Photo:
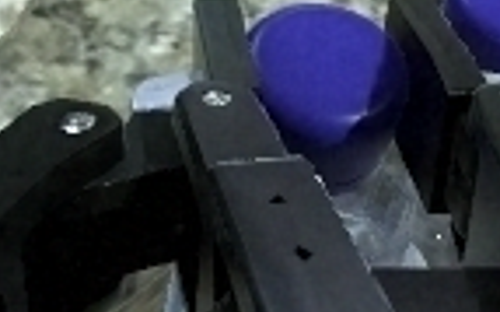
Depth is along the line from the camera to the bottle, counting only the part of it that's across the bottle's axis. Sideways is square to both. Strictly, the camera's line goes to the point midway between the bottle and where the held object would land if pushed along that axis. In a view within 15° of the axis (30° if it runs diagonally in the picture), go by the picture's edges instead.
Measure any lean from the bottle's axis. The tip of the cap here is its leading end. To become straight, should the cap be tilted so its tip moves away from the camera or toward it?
It should be tilted so its tip moves toward the camera.
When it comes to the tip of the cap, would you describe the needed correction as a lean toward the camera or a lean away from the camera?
Toward
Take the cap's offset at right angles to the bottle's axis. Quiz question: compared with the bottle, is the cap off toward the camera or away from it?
Away from it
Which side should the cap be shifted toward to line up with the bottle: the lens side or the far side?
the lens side
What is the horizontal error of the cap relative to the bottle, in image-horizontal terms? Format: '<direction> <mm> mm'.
left 12.4 mm
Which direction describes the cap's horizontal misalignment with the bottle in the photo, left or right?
Left
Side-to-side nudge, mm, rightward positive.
12.4 mm
